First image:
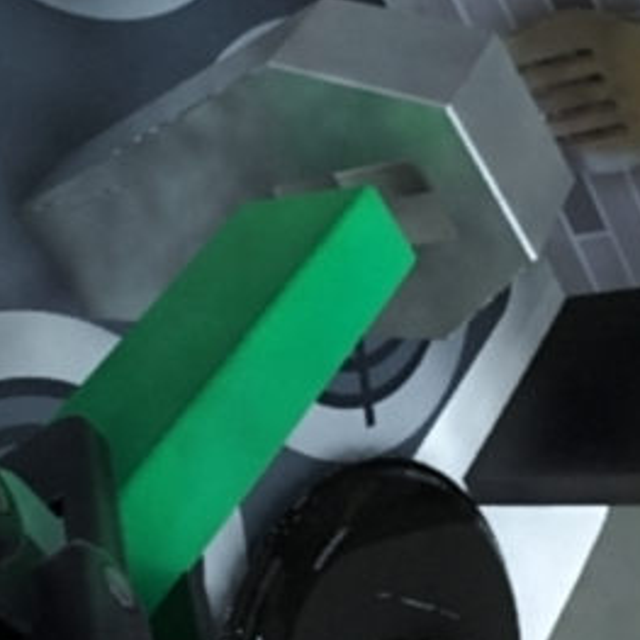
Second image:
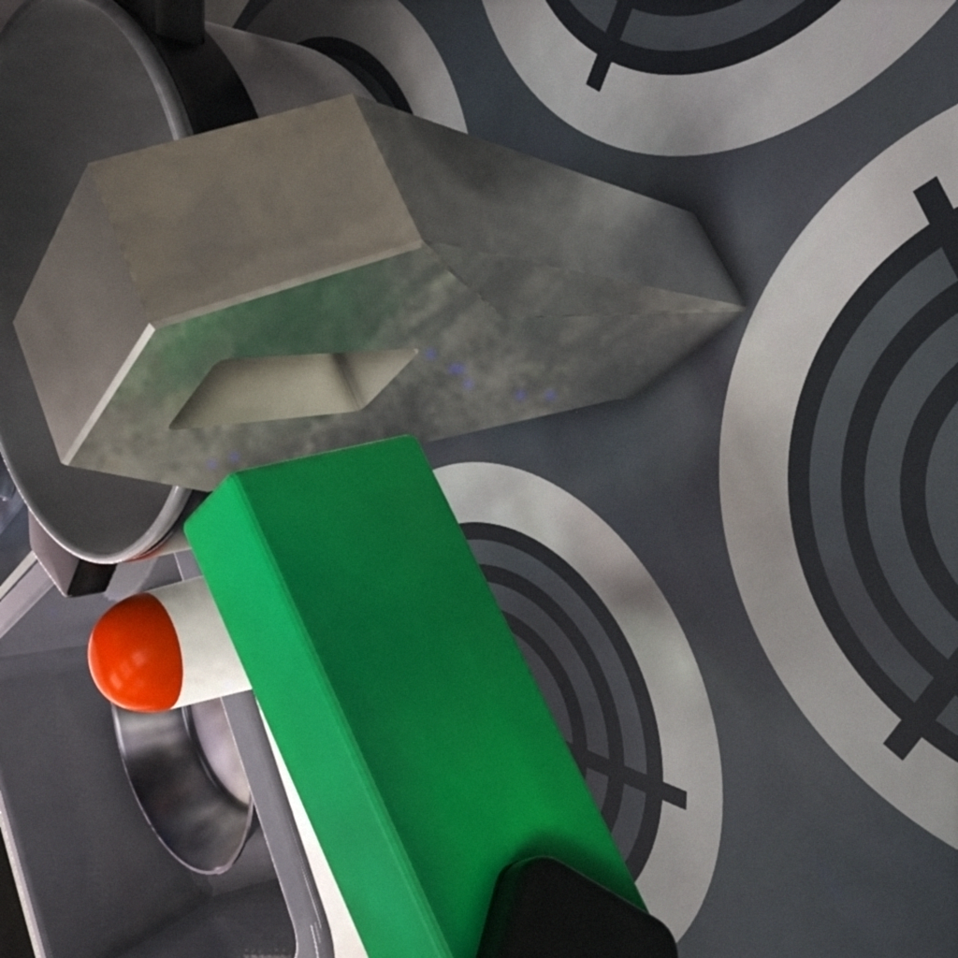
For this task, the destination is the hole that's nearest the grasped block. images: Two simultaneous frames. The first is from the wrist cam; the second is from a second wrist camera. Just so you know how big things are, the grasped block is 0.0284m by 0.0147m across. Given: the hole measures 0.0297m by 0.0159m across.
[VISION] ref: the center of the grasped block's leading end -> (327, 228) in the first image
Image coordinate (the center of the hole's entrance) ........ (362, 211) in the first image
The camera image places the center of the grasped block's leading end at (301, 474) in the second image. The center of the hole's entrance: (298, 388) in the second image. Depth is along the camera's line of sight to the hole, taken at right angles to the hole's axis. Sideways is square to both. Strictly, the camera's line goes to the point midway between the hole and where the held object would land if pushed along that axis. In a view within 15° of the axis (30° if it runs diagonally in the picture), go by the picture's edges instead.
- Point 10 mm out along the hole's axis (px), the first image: (334, 252)
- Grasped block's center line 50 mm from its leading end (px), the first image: (131, 470)
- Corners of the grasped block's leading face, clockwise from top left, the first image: (239, 200), (374, 178), (421, 258), (286, 271)
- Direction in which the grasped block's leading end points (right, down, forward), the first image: [0.53, -0.60, 0.60]
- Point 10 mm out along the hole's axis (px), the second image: (328, 458)
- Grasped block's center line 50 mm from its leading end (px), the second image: (478, 858)
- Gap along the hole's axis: 9.7 mm
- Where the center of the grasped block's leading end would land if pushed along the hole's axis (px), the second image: (273, 407)
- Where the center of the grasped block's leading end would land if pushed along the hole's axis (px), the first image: (354, 188)

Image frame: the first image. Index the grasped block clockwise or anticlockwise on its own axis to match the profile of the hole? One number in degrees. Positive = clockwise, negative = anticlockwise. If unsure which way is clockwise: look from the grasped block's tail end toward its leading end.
0.0

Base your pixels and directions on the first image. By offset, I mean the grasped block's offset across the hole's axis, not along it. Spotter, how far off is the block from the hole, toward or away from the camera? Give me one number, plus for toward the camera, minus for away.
+3.6 mm

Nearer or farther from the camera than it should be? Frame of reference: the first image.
nearer

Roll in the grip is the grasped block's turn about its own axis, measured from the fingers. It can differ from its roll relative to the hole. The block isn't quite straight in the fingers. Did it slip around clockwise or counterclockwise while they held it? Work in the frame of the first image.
It slipped around clockwise, 3.4 degrees.

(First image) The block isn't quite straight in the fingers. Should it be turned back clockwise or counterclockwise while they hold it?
It should be turned back counterclockwise, 3.4 degrees.

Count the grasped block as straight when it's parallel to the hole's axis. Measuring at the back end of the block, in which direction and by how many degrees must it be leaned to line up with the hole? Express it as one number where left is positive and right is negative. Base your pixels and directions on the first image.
-3.2°

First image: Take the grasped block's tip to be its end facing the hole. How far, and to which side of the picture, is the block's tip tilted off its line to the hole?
3.2° to the right

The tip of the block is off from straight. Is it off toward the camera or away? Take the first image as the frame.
toward

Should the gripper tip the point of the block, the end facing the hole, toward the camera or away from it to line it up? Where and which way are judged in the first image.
Away from it

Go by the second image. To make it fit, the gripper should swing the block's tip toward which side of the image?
Right

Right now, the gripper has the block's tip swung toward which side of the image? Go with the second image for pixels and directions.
Left
